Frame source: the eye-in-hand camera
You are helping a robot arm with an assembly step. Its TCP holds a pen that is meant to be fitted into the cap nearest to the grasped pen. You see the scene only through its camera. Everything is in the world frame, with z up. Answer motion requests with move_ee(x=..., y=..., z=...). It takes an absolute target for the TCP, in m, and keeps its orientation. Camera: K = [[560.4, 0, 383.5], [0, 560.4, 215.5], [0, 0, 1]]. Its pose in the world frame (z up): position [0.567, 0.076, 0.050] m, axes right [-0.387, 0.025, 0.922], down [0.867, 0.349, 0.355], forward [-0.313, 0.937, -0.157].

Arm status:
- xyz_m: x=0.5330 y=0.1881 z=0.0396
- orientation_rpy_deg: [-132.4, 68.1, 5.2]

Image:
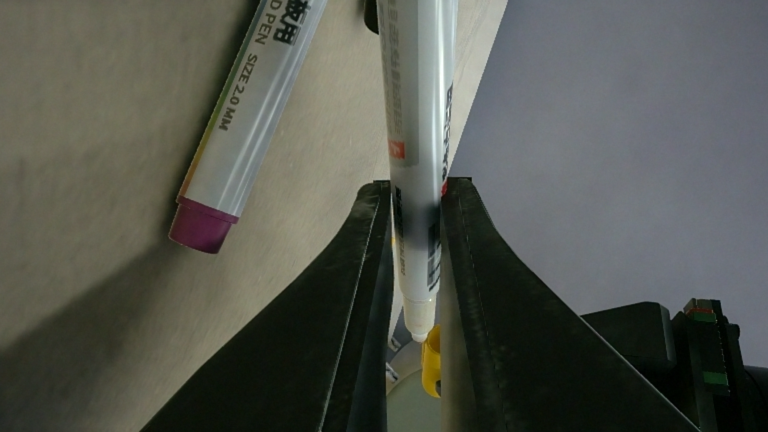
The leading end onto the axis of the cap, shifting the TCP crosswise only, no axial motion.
move_ee(x=0.5242, y=0.1895, z=0.0443)
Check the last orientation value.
[-132.4, 68.1, 5.2]
